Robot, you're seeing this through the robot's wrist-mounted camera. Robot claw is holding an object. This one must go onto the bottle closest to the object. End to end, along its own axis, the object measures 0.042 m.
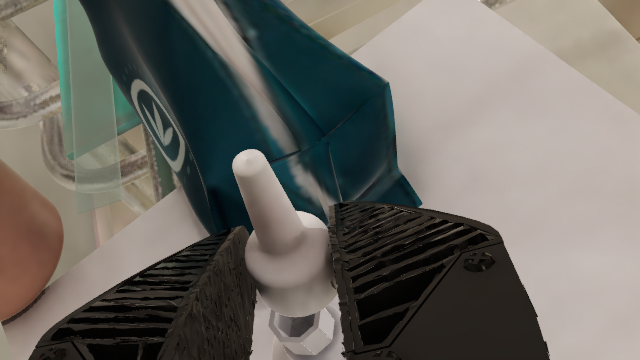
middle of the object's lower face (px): (302, 279)
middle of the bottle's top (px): (294, 316)
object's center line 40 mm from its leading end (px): (250, 167)
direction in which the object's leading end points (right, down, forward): [0.21, 0.61, 0.76]
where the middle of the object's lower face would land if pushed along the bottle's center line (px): (336, 315)
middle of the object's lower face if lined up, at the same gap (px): (256, 280)
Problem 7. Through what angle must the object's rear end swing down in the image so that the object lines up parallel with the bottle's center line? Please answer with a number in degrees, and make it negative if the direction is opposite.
8
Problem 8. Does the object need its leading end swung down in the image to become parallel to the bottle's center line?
no
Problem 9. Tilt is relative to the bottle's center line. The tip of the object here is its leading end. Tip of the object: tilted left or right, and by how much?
Left by 6°
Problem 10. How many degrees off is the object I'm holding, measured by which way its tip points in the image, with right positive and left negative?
-6°
